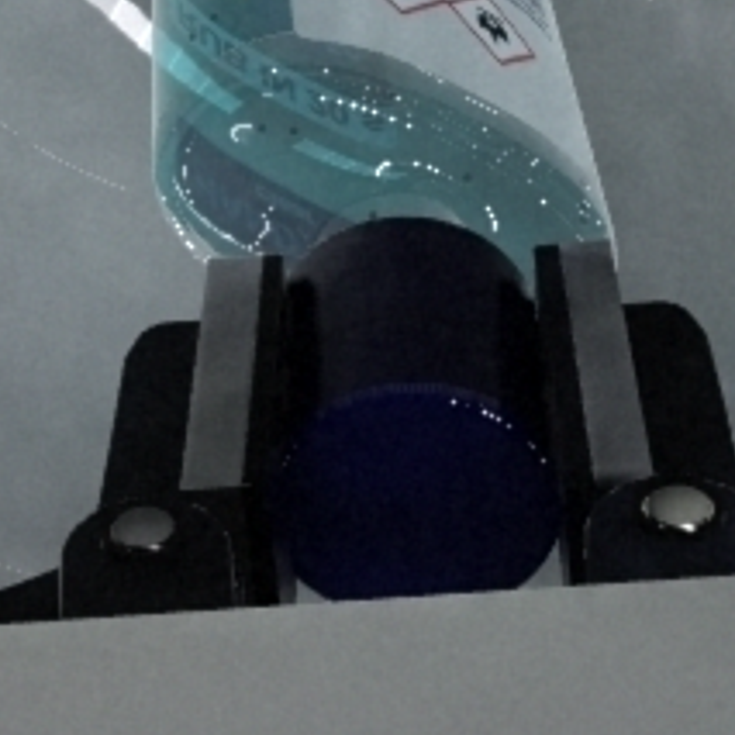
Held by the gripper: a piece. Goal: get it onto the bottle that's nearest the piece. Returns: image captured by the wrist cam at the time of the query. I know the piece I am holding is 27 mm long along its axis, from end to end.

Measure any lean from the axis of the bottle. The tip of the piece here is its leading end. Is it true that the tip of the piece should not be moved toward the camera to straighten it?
No
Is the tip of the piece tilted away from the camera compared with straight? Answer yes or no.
yes
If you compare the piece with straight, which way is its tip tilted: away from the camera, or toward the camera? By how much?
Away from the camera, 6.0 degrees
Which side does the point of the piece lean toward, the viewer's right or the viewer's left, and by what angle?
The viewer's right, 3.3°
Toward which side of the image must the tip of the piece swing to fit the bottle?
Left
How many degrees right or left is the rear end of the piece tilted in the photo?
3.3° left.
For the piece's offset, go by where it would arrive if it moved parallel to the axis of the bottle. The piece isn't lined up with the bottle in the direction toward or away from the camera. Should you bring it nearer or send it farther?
Farther
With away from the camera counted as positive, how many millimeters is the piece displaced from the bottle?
-2 mm
